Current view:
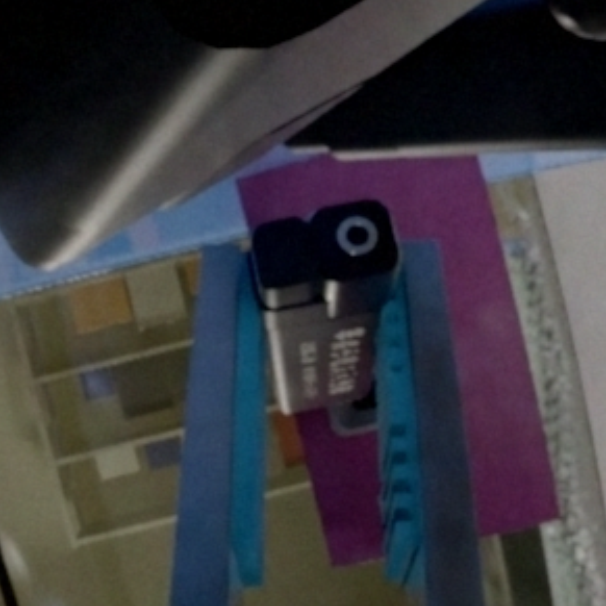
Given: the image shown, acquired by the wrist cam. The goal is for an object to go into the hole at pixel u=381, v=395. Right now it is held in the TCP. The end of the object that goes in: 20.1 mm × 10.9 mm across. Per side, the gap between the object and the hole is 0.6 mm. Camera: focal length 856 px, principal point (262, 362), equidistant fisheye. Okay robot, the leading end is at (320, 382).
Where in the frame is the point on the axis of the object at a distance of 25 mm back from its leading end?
(321, 351)

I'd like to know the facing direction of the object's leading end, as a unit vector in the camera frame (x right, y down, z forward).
[0.06, 0.26, 0.96]

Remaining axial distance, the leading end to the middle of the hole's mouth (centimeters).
Hard to tell from nearly end-on: probably 0.00 to 1.30 cm. A side view would help.

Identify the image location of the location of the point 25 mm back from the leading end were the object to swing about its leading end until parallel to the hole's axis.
(304, 397)

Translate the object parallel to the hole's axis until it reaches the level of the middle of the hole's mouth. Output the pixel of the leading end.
(323, 380)

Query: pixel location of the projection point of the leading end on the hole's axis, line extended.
(380, 397)

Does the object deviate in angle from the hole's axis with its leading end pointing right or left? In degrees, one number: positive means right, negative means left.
-6.7

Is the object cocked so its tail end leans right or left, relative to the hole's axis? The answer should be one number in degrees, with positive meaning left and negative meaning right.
-6.7

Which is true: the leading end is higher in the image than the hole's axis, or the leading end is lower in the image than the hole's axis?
Higher

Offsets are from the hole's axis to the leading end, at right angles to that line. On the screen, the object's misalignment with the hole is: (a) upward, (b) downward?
(a) upward

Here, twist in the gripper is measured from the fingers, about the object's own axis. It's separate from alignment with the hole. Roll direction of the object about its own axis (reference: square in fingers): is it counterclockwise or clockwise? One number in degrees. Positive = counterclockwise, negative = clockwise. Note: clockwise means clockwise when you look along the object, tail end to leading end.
10.5

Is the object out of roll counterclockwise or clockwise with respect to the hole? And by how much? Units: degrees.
1.3 deg clockwise

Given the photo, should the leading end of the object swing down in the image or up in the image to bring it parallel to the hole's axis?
Up

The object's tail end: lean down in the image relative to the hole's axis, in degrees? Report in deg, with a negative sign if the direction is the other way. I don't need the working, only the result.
-20.1
